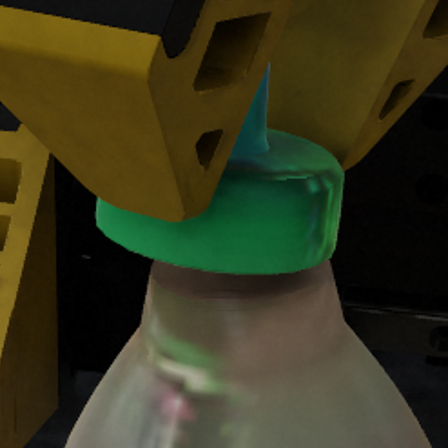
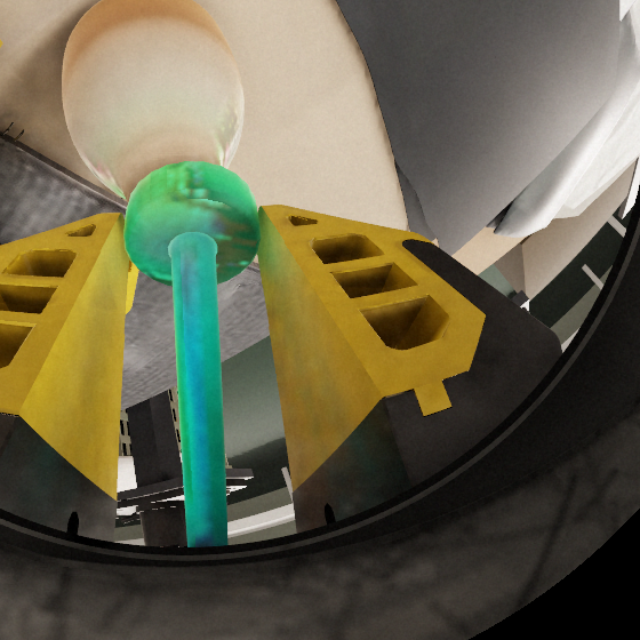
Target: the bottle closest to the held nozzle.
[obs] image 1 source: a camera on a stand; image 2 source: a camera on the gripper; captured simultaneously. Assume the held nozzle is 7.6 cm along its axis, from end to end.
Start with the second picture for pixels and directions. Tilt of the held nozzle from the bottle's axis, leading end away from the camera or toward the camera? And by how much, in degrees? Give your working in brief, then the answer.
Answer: If it were straight, the held nozzle would be seen about 45° from end-on
It's seen about 40° from end-on
Its back end leans 45 - 40 = 5° toward the camera, so its leading end points away from the camera
So: Away, 5 degrees
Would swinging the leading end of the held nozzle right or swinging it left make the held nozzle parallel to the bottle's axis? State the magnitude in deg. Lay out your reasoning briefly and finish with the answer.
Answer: Leading end at (191, 213)
50 mm back along its center line: (196, 400)
If it were straight, that would be at (246, 402)
The difference has a component of 46.2 px left
At about 6.06 px/mm, that's 46.2 / 6.06 = 7.6 mm
Its back end leans asin(7.6 / 50) = 9° that way, so its leading end points right
So: Left, 9 degrees
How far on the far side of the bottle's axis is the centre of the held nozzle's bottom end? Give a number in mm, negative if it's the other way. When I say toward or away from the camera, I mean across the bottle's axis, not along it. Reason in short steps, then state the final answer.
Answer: The second picture: leading end at (191, 213), bottle at (175, 196)
The first picture: leading end at (213, 237), bottle at (240, 267)
Let g be the gap along the axis, d the offset away from the second picture's camera, and s the offset to the right in the second picture
s ≈ 2.8 mm
In the second picture it looks 5.1 mm out along the axis: 0.67 g + 0.74 d - 0.01 s = 5.1
In the first picture it looks -3.4 mm across the axis (right is positive): -0.89 d - 0.46 s = -3.4
Solving: g = 5.0 mm, d = 2.4 mm
So: 2.4
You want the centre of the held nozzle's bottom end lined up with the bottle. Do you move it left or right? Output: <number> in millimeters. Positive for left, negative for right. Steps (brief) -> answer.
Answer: Leading end at (191, 213), bottle at (175, 196)
Gap along the axis ≈ 5.0 mm
Pushed straight on, it lands at (188, 200)
Its miss has a component of 11.0 px right
Scale that way ≈ 3.94 px/mm
Offset = 11.0 / 3.94 = 2.8 mm
So: 2.8
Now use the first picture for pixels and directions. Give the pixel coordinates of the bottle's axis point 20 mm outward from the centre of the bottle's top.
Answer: (236, 126)
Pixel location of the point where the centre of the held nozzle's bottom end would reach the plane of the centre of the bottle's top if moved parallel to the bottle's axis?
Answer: (214, 271)
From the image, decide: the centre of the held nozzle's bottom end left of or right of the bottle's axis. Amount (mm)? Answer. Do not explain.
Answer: Left, 3.4 mm
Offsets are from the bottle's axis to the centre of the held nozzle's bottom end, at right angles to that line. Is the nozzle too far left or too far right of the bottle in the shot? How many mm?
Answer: Left, 3.4 mm
